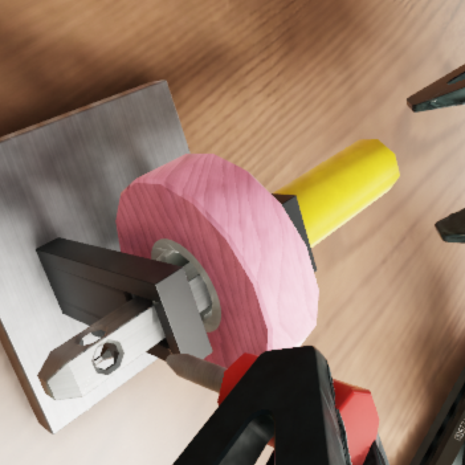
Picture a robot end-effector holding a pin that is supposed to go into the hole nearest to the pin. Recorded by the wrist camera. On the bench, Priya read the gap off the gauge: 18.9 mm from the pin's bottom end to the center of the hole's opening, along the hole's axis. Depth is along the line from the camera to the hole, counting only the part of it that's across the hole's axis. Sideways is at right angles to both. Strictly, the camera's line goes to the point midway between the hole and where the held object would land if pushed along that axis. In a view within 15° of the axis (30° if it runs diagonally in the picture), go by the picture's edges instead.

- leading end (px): x=169, y=359
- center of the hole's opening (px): x=108, y=357
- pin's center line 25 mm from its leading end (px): x=236, y=386
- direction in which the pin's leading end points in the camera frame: [-0.68, 0.00, 0.73]
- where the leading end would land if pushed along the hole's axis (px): x=130, y=341
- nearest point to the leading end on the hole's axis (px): x=146, y=376
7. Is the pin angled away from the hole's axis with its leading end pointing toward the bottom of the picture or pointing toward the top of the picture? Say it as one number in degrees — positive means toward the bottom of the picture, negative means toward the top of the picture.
2
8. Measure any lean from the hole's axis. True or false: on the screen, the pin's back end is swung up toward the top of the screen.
True
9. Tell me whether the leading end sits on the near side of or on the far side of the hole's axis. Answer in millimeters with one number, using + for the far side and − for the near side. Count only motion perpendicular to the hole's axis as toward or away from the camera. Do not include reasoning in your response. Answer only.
4.1
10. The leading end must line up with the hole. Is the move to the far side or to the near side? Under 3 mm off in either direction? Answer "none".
near side
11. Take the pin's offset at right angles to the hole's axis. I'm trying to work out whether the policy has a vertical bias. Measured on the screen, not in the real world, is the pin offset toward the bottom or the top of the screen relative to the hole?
Top
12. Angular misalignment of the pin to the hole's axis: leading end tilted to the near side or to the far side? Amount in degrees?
1 degree to the near side
